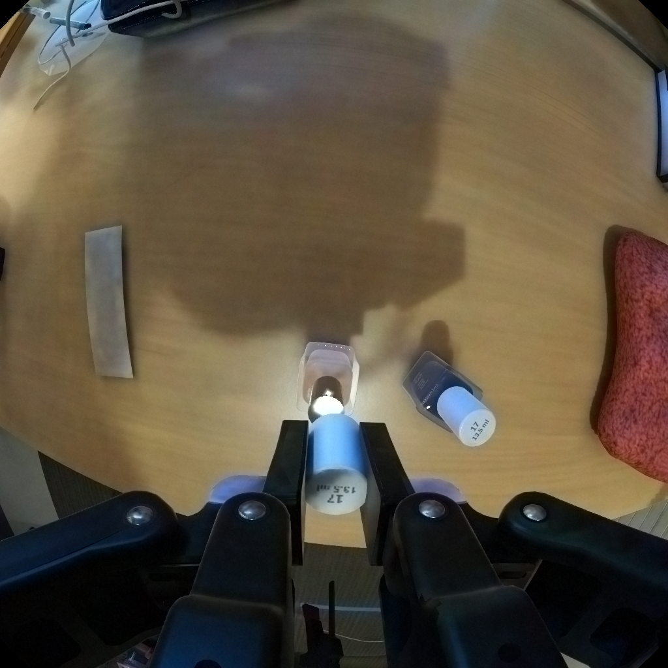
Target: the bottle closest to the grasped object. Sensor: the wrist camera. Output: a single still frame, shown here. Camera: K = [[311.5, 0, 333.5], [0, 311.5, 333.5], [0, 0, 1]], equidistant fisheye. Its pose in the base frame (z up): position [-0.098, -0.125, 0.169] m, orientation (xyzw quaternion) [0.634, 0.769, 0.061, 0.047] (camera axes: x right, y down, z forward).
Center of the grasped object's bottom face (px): (334, 436)
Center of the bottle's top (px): (326, 413)
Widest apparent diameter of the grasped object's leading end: 54 px
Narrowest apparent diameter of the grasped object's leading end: 45 px
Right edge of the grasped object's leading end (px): (361, 436)
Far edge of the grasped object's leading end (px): (334, 458)
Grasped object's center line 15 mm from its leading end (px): (335, 463)
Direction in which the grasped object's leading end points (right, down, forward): [-0.01, -0.21, 0.98]
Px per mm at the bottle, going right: 2.8
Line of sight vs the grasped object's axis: 31°
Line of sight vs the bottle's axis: 23°
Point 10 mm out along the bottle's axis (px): (325, 425)
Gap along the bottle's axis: 13.6 mm
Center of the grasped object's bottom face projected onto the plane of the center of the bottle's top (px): (334, 419)
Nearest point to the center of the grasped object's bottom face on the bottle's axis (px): (325, 430)
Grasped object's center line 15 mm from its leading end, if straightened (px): (335, 461)

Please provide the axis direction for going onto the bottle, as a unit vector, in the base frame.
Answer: [0.00, 0.00, -1.00]

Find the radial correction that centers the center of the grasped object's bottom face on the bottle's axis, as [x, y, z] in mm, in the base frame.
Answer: [-1.7, -3.4, 0.0]

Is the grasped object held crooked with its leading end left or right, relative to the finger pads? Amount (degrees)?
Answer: 1° right

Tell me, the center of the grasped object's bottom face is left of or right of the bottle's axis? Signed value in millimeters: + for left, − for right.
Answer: -3.0

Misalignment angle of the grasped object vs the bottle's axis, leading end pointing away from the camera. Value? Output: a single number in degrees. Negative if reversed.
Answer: -3

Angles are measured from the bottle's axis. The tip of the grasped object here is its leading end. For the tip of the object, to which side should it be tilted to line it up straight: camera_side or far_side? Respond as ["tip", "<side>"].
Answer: ["tip", "far_side"]

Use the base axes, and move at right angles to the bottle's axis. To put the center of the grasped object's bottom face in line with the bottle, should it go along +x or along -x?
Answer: -x

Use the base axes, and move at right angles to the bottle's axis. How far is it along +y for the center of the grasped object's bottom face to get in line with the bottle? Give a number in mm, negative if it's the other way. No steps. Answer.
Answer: -3.4

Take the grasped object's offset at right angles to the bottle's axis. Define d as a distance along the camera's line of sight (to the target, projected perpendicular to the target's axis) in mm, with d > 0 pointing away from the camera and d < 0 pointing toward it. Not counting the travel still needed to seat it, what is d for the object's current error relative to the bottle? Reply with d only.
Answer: 2.3
